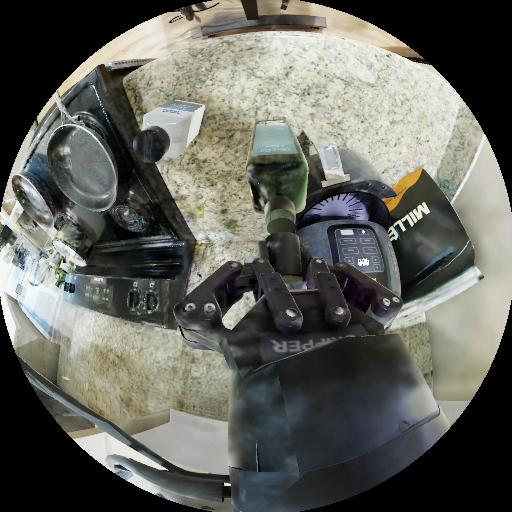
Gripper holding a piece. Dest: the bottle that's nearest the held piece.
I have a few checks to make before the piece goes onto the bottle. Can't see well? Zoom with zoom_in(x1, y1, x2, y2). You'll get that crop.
zoom_in(230, 200, 330, 300)
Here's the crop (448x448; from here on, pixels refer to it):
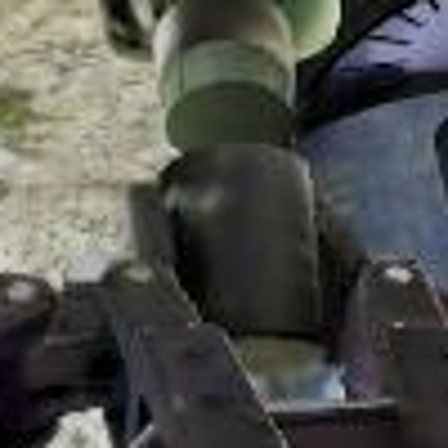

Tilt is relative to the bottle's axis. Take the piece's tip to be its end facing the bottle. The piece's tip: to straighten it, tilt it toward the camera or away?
Away, by 11°.

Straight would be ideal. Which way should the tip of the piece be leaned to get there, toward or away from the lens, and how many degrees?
Away from the lens, 11°

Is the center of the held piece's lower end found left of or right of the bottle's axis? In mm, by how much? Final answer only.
0 mm
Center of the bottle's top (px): x=229, y=126
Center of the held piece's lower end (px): x=233, y=180
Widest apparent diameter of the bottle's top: 130 px
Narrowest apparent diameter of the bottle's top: 87 px
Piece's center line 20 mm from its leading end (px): x=239, y=272
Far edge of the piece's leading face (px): x=235, y=212
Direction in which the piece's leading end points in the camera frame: [0.00, -0.92, 0.38]
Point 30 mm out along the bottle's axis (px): x=236, y=244
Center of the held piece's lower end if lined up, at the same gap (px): x=232, y=175
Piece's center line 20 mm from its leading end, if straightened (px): x=238, y=263
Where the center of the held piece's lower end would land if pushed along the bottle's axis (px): x=230, y=131
